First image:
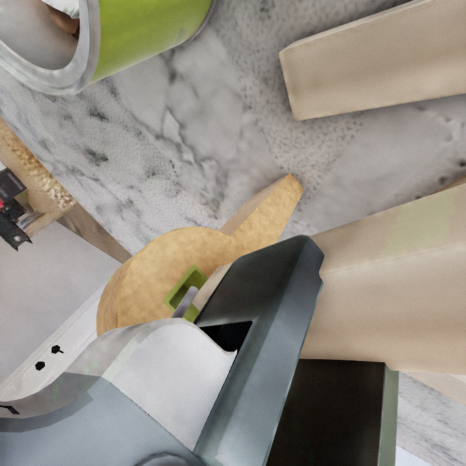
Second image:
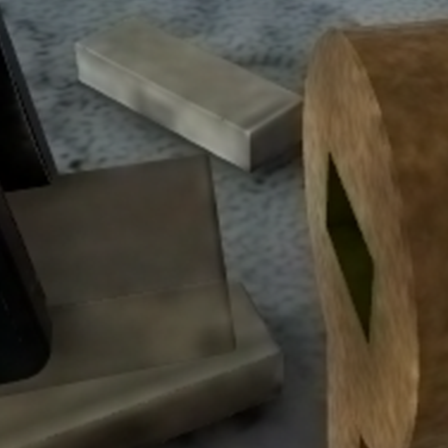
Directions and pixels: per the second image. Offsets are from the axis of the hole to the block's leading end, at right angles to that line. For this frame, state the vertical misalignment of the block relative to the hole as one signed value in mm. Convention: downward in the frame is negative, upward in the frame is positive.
+2 mm
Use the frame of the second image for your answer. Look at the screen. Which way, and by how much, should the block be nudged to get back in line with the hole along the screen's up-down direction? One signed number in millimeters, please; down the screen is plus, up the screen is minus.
+2 mm
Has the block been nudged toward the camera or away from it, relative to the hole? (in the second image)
Toward it
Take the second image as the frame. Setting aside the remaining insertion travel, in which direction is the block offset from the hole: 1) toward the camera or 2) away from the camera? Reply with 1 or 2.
1
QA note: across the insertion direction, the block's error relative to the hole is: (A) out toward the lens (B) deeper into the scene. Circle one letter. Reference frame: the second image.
A
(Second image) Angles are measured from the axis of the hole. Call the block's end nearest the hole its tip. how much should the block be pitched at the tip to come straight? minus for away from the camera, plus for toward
-4.7°
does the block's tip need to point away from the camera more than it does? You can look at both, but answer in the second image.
yes
